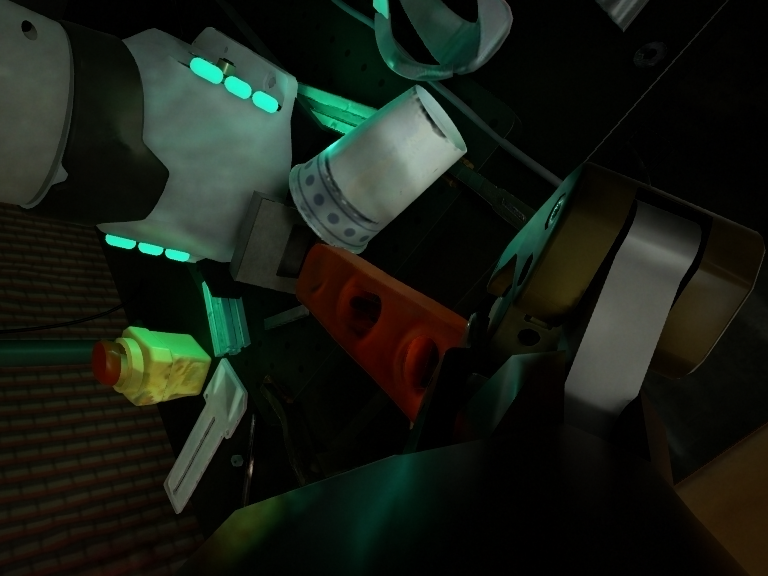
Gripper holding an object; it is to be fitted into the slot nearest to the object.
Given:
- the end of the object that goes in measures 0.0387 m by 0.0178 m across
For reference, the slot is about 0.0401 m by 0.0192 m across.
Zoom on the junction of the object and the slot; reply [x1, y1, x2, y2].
[260, 160, 490, 390]
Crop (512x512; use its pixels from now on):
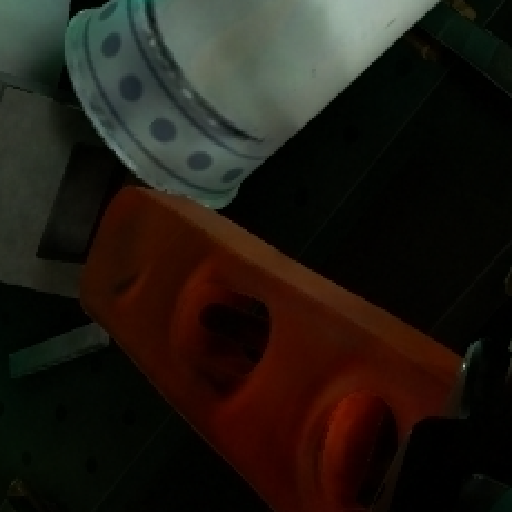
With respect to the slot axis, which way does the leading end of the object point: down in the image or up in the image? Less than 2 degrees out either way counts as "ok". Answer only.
ok
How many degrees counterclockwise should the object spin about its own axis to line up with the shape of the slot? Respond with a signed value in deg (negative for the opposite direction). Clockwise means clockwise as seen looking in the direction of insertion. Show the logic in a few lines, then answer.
Across its leading end, its midline runs from [105, 285] to [138, 199]
Matched to the slot, that would run from [106, 285] to [137, 199]
So it's rolled about 2° clockwise
=> 2
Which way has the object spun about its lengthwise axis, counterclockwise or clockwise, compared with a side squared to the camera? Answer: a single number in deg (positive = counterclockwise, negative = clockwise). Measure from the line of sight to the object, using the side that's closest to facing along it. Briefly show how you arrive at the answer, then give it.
Across its leading end, its midline runs from [105, 285] to [138, 199]
Square to the camera, that would run from [92, 279] to [151, 206]
So it's rolled about 20° counterclockwise
=> 20
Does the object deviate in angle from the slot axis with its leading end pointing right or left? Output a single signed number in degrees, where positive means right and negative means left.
-4
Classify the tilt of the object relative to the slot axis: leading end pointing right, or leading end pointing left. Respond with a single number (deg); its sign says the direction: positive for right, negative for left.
-4
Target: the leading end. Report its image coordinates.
[121, 242]
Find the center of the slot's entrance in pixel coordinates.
[84, 205]
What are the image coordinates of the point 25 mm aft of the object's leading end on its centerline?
[157, 271]
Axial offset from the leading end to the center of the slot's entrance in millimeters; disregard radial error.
37.6 mm
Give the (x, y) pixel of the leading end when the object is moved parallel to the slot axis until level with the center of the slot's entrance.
[84, 205]
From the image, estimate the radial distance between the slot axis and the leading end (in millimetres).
0.1
